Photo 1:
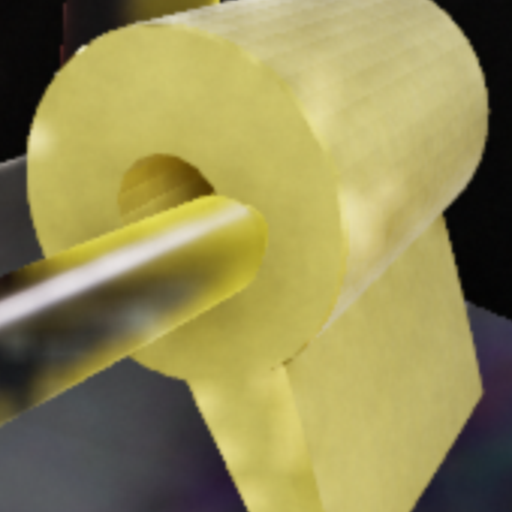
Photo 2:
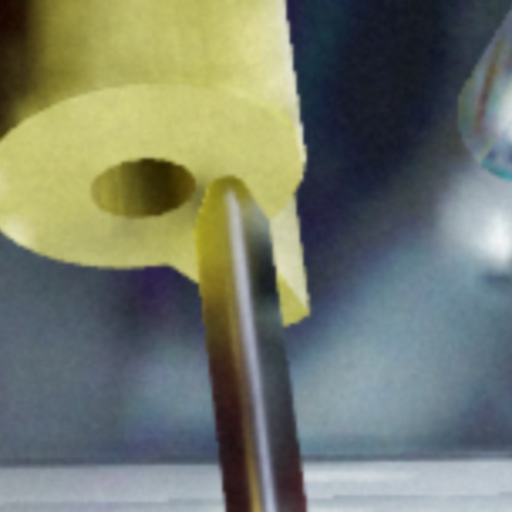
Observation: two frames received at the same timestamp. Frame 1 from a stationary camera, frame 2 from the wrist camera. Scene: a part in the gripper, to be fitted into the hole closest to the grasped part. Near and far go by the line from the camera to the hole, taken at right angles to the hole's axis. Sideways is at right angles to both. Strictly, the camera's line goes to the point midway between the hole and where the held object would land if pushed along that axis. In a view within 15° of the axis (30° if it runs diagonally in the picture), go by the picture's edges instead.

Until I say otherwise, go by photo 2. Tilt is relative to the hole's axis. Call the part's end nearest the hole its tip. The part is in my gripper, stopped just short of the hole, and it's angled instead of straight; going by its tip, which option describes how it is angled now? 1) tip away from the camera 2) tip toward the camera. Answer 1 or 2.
1

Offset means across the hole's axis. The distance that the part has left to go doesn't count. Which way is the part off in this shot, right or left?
It's off to the right.
